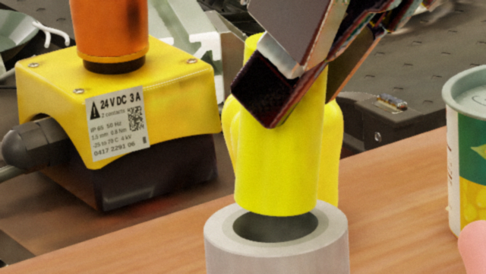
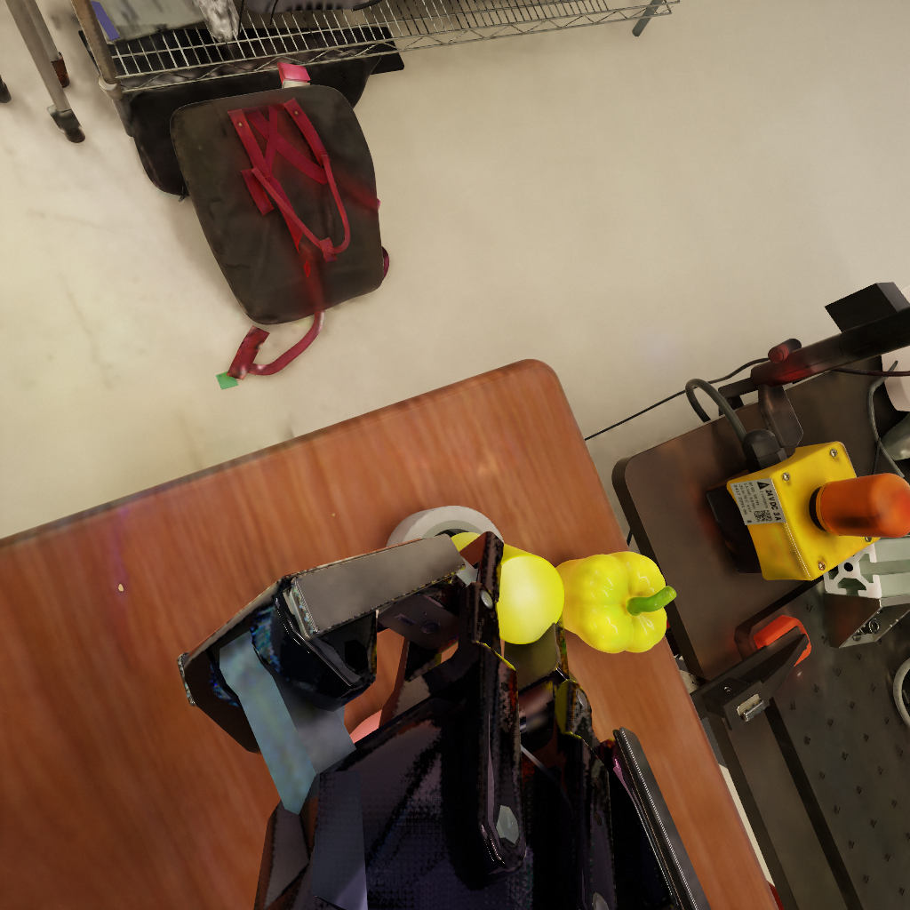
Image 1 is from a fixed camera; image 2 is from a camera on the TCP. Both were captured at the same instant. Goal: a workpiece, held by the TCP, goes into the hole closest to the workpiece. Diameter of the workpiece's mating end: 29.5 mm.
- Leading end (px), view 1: [275, 200]
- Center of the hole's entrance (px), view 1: [275, 224]
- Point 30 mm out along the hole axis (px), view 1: [270, 145]
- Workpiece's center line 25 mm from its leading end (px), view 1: [280, 134]
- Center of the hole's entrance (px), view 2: [455, 562]
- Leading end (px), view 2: [467, 565]
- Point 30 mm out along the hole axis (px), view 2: [477, 566]
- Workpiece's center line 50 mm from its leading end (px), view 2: [514, 592]
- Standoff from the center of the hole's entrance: 8 mm
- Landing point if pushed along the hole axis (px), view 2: [461, 565]
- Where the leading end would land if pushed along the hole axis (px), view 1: [276, 220]
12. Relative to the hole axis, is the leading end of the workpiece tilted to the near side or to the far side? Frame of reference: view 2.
Near side
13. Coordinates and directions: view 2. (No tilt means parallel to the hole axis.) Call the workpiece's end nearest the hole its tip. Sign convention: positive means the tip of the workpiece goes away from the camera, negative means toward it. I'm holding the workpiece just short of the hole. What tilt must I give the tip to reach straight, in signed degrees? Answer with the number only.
2.0
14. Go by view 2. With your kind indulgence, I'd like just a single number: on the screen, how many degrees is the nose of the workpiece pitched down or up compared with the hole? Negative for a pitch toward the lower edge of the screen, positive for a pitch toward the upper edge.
+6.9°
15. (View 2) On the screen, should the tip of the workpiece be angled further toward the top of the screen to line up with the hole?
No
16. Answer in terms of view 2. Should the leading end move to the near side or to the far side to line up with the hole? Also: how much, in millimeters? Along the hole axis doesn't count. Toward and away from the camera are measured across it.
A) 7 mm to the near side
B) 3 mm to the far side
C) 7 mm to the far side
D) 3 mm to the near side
D
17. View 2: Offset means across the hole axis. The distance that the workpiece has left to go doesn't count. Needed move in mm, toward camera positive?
3 mm
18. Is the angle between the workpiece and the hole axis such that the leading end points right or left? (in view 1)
Left
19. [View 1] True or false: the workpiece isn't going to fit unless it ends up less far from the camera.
True
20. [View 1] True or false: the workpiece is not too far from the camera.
False
